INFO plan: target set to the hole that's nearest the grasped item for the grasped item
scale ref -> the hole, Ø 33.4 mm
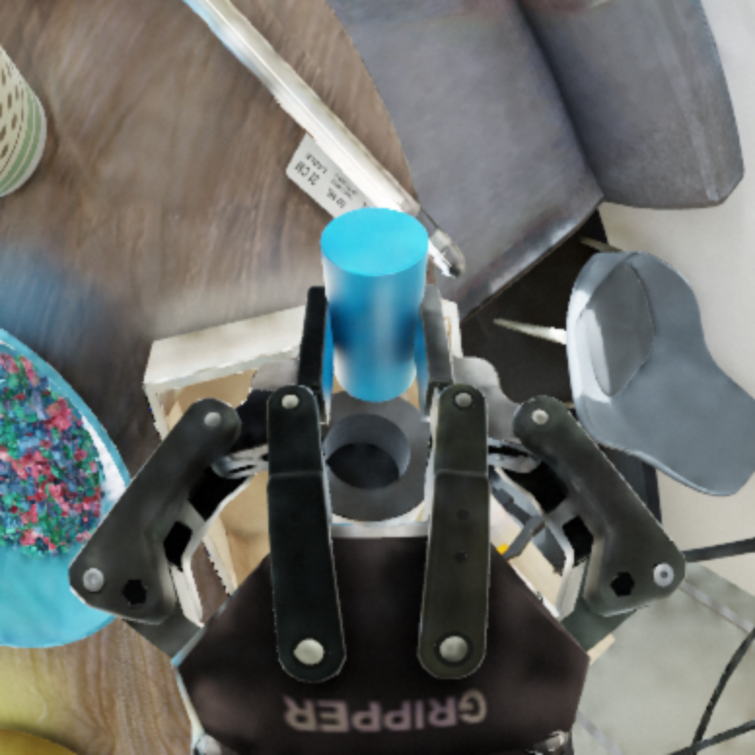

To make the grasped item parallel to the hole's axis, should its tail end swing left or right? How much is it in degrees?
right, 6°
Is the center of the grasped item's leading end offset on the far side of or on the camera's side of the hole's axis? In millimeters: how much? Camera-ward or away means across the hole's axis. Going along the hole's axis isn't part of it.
far side, 17.9 mm
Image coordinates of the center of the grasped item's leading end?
(375, 368)
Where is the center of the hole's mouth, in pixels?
(367, 449)
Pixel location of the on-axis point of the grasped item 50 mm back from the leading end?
(374, 264)
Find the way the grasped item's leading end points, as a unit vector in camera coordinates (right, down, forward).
[0.00, 0.72, 0.69]
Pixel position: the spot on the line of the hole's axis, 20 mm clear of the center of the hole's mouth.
(372, 425)
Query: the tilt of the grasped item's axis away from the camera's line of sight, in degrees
36°
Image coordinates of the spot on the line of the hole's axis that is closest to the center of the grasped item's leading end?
(375, 411)
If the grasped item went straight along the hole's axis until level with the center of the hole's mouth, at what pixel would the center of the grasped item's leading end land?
(367, 410)
